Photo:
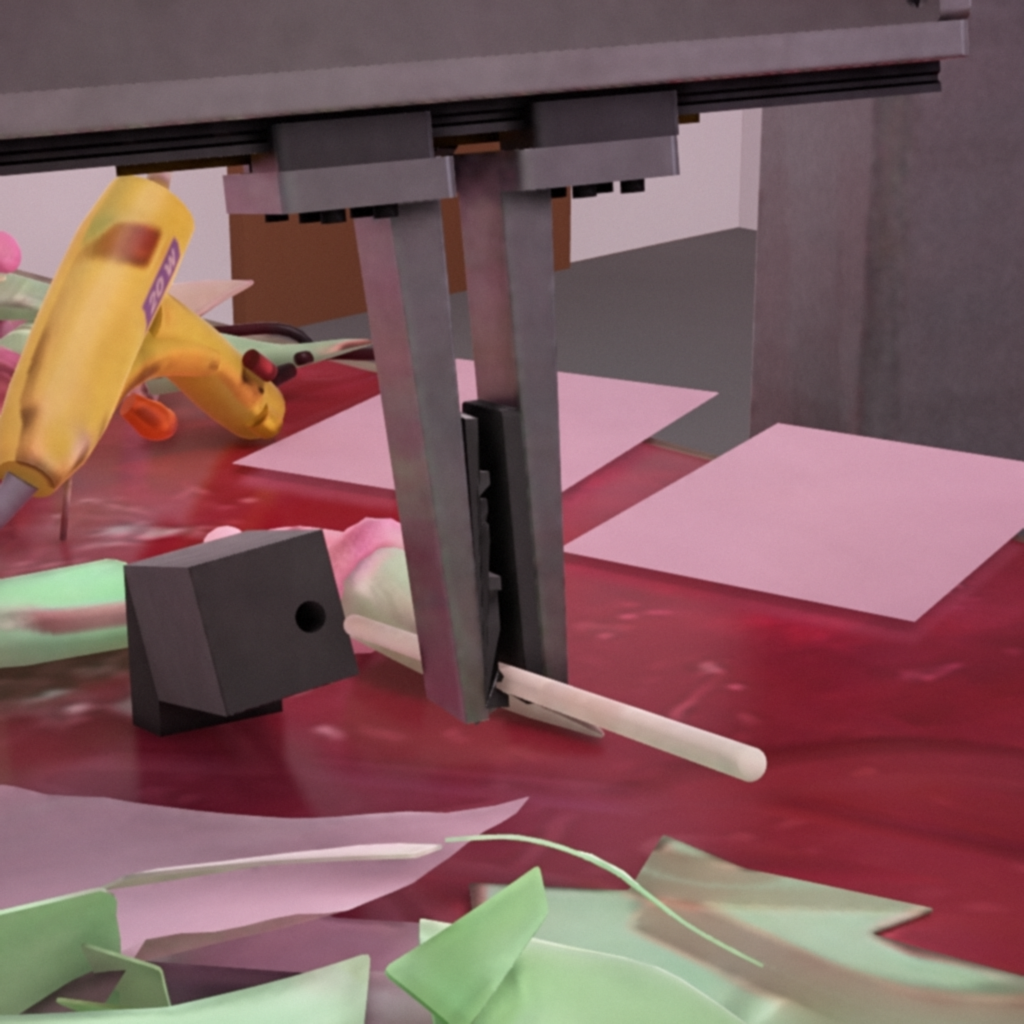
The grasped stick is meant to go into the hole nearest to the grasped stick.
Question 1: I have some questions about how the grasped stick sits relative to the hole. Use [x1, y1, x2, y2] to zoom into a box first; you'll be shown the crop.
[250, 500, 450, 700]
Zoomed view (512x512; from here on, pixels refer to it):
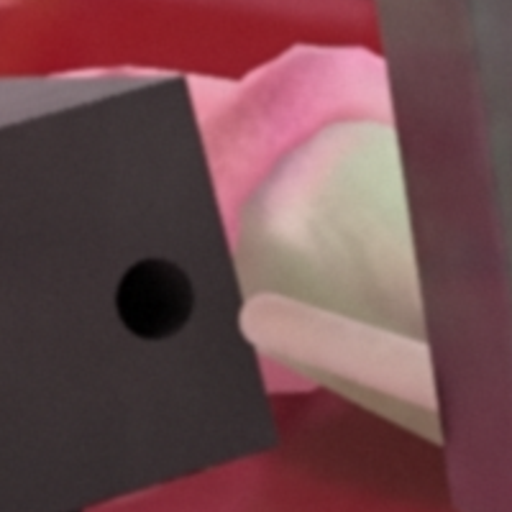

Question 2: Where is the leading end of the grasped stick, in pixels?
[264, 319]

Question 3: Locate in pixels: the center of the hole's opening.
[154, 299]

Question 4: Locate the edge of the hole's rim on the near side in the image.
[115, 295]

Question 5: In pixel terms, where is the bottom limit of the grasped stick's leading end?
[261, 345]

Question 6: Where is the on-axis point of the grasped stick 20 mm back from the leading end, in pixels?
[338, 345]

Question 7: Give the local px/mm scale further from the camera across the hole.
11.7

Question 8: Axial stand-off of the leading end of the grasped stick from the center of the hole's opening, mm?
20 mm

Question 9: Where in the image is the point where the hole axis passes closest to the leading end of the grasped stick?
[243, 307]

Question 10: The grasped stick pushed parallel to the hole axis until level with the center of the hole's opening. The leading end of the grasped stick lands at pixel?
[174, 310]

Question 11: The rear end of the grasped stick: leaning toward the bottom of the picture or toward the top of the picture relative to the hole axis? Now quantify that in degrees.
4° down

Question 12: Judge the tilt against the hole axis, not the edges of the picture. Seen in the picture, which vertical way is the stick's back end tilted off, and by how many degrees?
Down, 4°

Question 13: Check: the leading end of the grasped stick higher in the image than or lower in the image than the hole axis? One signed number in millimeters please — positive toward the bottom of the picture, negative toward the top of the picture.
1

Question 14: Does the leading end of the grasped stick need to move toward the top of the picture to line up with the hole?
Yes

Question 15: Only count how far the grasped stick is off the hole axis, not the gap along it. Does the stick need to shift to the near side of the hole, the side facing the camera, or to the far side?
near

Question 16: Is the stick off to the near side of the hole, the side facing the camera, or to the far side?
far

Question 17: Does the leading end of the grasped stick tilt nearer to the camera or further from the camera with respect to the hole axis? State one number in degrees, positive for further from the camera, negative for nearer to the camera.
5

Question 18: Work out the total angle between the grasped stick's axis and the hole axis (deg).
6
